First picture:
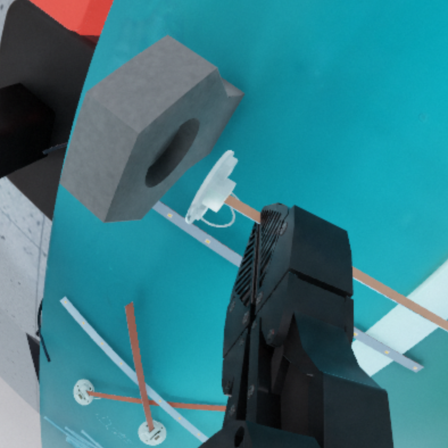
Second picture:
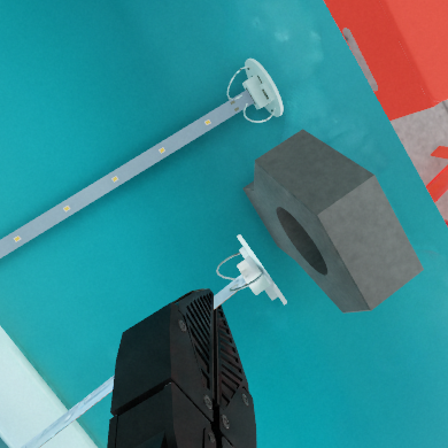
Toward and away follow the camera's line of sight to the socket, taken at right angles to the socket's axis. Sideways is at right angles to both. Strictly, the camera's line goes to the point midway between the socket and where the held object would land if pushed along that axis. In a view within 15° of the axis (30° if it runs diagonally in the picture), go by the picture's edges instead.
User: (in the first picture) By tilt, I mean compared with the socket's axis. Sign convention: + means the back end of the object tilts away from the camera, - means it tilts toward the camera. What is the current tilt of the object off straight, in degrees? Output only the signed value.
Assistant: +2
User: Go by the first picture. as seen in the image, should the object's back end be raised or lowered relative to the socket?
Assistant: it should be lowered.
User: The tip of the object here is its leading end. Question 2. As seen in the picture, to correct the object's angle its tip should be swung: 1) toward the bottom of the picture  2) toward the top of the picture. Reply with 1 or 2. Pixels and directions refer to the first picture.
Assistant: 2
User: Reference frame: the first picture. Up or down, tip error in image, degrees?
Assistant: Down 5°
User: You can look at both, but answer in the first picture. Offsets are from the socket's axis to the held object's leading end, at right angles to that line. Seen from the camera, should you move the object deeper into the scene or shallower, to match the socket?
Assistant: Deeper
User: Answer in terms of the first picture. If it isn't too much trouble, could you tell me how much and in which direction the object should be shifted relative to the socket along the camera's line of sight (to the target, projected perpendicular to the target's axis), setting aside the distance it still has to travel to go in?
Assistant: 2 mm away from the camera
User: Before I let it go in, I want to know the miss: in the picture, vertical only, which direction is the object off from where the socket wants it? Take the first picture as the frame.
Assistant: Down
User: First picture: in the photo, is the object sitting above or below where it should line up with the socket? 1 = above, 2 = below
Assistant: 2
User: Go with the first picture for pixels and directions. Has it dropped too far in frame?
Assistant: Yes
